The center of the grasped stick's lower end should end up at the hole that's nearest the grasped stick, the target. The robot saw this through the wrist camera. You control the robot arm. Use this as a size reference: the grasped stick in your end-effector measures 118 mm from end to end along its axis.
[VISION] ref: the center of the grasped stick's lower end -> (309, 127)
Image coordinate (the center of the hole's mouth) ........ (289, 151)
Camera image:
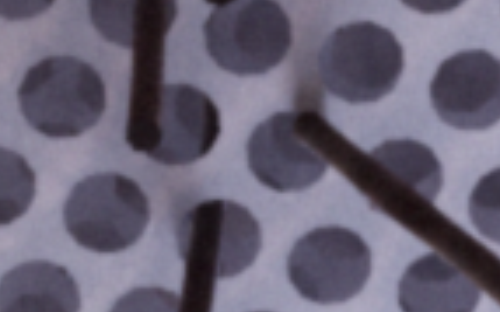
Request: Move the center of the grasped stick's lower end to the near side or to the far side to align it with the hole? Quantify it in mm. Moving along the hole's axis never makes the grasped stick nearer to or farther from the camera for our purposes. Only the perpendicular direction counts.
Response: Far side, 2.3 mm

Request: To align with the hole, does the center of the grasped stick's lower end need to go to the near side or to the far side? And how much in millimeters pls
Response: Far side, 2.3 mm

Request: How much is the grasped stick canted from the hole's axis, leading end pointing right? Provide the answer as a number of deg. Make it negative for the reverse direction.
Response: -12

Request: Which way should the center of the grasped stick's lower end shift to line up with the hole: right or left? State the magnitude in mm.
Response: Left, 2.1 mm

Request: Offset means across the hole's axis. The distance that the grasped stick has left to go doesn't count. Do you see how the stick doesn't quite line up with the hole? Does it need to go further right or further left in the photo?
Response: It needs to go further left.

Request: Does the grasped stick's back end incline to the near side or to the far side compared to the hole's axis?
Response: Near side

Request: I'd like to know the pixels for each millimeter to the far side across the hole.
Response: 10.2

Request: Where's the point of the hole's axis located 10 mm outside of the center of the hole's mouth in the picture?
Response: (294, 188)

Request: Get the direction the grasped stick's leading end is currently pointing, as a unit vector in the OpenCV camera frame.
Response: [-0.26, -0.15, 0.95]

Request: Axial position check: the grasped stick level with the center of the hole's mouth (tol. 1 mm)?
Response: Yes

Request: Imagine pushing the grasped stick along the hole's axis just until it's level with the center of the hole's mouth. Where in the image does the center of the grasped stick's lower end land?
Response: (308, 124)

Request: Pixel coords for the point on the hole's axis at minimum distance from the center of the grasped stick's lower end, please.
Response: (289, 155)
